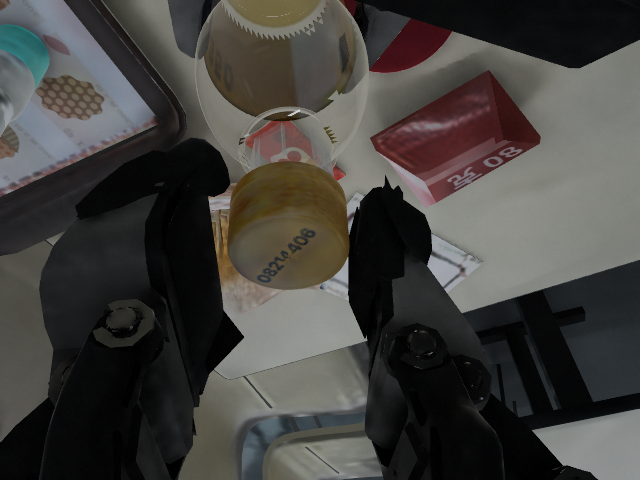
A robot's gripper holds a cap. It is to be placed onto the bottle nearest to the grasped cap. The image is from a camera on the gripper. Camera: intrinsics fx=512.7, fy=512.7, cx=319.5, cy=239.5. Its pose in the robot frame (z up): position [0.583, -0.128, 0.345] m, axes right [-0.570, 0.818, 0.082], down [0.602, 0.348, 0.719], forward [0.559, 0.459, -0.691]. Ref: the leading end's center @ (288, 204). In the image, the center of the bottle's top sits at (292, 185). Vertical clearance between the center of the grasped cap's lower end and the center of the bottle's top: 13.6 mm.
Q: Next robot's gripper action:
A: Tilt the cap's rear end 2 deg to the right, pivoting on its leading end. Move the cap 1.2 mm to the right and 5.2 mm further from the camera. Then slide it straight on.
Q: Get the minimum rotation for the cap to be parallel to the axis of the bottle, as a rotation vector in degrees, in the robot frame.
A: [-1, -3, 0]
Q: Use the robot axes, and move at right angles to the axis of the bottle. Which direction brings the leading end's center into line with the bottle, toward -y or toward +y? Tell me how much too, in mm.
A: +y, 4.0 mm
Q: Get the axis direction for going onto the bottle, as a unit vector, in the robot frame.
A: [0.00, 0.00, -1.00]
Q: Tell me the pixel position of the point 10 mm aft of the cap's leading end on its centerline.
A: (288, 233)
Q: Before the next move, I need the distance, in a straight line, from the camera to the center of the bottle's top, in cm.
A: 14.4 cm
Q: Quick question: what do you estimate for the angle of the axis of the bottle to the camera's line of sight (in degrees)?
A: 40 deg
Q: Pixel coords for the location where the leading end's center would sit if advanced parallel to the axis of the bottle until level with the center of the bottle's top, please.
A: (286, 171)
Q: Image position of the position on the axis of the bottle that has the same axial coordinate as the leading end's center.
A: (294, 219)
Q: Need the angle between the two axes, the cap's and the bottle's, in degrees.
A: 3 deg
